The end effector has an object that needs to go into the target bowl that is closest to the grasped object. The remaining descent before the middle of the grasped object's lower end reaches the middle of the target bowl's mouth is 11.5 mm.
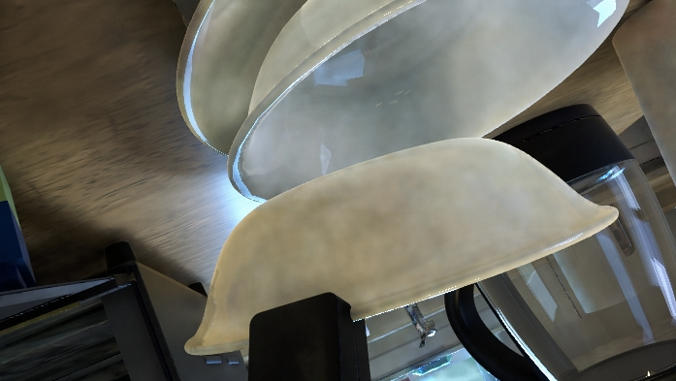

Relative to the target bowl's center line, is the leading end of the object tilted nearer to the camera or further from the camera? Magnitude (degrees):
nearer, 8.9 degrees
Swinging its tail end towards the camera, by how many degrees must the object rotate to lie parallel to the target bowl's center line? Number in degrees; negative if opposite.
+8.9
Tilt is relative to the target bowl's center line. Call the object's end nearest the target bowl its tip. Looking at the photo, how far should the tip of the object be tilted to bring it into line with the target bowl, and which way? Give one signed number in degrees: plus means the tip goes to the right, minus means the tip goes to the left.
-6.8°
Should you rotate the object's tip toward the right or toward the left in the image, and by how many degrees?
Toward the left, 6.8°
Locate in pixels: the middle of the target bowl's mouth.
[425, 111]
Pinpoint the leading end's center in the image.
[360, 177]
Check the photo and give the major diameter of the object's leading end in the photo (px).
242 px
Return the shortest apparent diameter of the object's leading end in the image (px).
29 px
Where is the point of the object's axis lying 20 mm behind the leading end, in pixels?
[379, 234]
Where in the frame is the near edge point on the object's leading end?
[338, 166]
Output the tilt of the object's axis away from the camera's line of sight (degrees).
83.4 degrees
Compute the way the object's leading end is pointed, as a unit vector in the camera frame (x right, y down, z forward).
[-0.31, -0.95, 0.07]
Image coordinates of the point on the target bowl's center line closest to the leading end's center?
[440, 140]
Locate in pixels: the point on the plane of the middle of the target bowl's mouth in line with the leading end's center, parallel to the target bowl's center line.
[346, 147]
